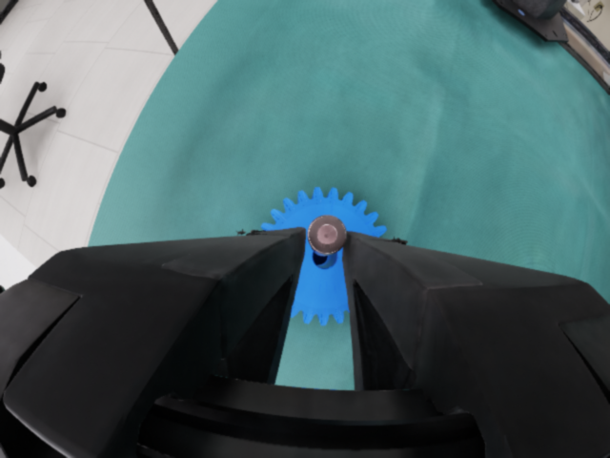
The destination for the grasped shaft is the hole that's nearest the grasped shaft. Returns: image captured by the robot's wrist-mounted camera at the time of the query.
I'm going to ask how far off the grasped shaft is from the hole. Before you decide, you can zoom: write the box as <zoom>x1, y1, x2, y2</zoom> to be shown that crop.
<zoom>270, 200, 370, 300</zoom>
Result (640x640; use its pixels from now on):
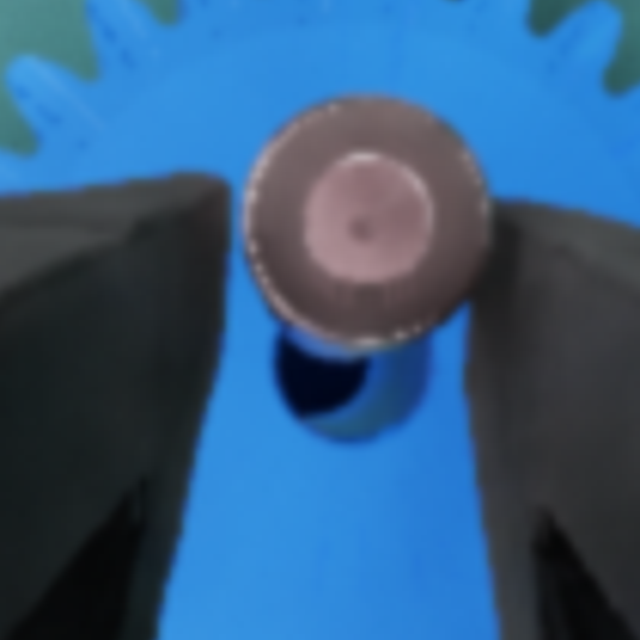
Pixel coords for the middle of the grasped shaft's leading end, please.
x=343, y=278
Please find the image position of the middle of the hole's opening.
x=353, y=361
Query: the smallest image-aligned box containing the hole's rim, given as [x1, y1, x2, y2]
[278, 285, 428, 437]
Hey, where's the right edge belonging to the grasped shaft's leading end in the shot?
x=423, y=277
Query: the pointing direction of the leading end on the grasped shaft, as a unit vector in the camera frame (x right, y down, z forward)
[0.04, 0.10, 0.99]
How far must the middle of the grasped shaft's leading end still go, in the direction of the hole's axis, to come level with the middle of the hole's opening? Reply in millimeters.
Unclear from nearly end-on: probably 12 to 29 mm. A look from the side would settle it.
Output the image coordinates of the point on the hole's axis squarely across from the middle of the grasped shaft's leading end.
x=392, y=364
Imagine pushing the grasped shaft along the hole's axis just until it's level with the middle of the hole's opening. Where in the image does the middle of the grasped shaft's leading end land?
x=312, y=289
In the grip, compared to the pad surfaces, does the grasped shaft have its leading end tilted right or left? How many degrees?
Left, 2°
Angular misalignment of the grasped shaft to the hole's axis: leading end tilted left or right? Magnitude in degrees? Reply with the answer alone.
Right, 5°
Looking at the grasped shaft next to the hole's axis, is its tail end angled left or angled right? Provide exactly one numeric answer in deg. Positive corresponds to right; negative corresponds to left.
-5
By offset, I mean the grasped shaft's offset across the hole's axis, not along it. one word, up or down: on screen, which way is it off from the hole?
up
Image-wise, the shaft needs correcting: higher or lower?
Lower
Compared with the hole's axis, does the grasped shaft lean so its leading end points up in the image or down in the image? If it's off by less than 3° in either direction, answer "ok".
ok
